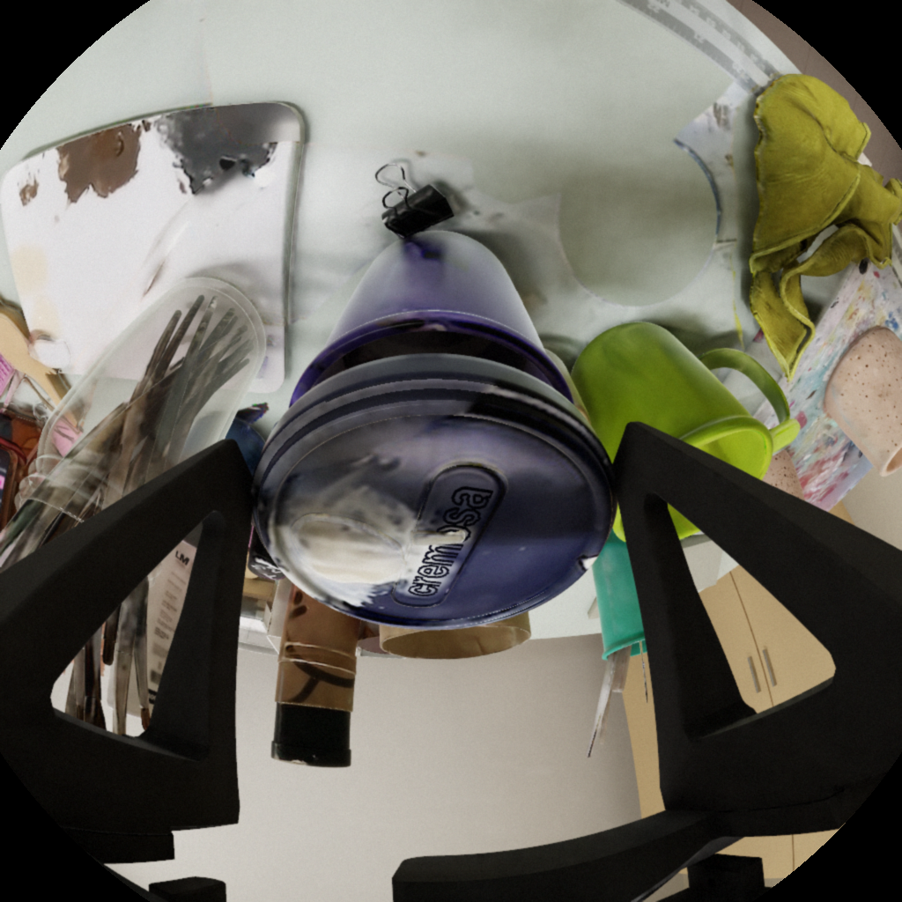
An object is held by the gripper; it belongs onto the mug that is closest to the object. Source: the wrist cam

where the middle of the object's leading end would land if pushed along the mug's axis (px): (433, 450)
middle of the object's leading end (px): (436, 520)
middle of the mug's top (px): (432, 452)
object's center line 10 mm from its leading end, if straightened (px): (437, 555)

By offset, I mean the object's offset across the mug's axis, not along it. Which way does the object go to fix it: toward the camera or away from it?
Away from the camera, 0.8 mm.

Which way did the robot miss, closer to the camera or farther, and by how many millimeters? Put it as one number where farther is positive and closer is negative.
-0.8 mm
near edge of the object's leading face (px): (430, 350)
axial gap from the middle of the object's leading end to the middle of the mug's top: 23.9 mm
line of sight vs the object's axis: 49°
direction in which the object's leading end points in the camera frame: [-0.06, -0.63, 0.78]
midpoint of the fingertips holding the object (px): (431, 453)

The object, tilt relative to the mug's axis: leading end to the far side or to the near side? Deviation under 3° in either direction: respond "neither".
far side

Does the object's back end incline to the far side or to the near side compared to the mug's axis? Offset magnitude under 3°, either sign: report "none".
near side
